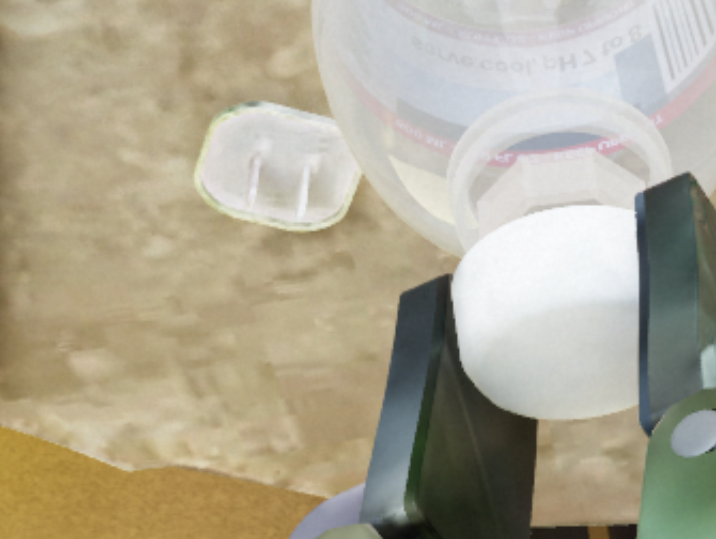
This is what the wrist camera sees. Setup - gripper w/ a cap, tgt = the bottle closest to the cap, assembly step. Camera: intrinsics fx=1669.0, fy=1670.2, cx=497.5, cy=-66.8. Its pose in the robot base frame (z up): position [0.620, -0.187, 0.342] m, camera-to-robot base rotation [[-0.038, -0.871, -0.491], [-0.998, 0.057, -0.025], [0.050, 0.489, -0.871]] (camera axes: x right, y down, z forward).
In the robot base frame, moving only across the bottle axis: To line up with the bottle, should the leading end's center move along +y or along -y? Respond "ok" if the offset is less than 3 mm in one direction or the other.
ok

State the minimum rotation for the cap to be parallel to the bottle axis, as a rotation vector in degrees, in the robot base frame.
[-3, 14, 0]

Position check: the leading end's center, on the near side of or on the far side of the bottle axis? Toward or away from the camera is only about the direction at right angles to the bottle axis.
Near side

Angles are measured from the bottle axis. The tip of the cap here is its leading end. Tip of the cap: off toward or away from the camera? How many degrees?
Toward, 14.3°

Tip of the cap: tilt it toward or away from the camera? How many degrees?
Away, 14.3°

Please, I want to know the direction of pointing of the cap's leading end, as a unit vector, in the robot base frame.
[0.24, 0.05, -0.97]

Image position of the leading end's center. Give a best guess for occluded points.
[569, 277]

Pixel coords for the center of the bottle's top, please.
[568, 260]

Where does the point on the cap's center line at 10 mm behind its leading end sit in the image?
[582, 354]

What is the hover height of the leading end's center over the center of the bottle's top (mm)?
5 mm

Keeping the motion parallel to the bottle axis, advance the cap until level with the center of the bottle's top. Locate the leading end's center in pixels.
[565, 246]
